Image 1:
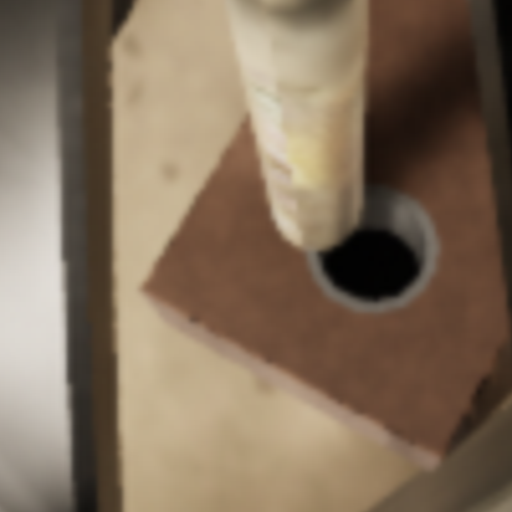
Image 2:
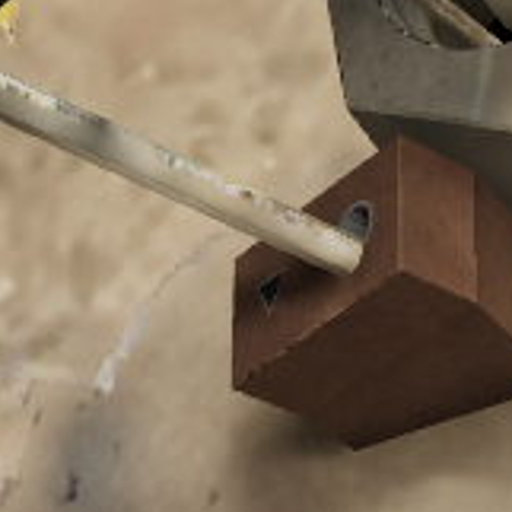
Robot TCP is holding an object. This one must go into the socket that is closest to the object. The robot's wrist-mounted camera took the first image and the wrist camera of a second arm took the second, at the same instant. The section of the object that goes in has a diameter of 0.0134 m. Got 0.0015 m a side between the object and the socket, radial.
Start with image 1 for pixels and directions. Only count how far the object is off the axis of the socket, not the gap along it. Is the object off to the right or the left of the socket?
It's off to the left.
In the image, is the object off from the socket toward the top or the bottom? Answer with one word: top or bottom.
top
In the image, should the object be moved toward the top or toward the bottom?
Bottom
